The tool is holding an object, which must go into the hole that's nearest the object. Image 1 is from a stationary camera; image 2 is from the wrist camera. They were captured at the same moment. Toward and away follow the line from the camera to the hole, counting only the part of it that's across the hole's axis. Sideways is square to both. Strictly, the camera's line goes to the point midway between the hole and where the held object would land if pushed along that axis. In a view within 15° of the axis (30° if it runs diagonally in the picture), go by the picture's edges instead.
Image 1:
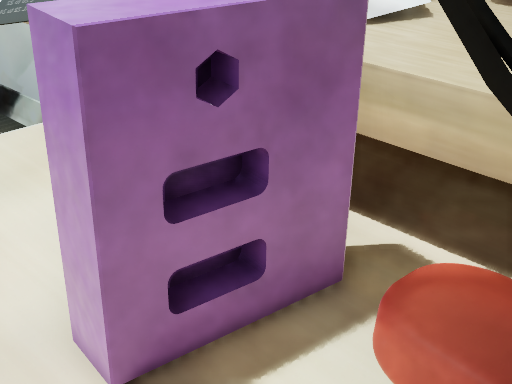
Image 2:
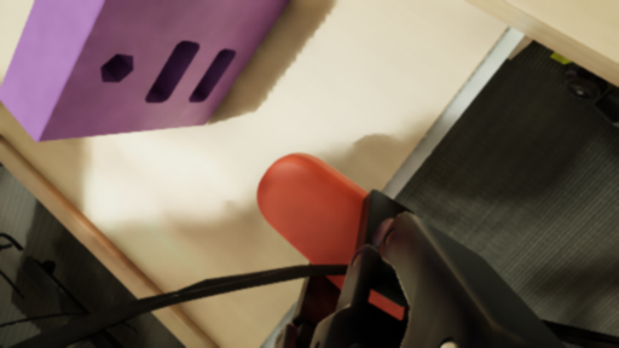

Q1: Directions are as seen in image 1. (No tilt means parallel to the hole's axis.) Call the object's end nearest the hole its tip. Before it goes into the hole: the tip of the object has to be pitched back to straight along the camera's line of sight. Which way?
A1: Away from the lens
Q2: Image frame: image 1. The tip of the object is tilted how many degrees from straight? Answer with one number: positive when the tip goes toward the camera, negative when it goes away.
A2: +6.6°
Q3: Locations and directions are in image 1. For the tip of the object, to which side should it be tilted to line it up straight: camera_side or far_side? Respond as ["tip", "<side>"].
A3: ["tip", "far_side"]
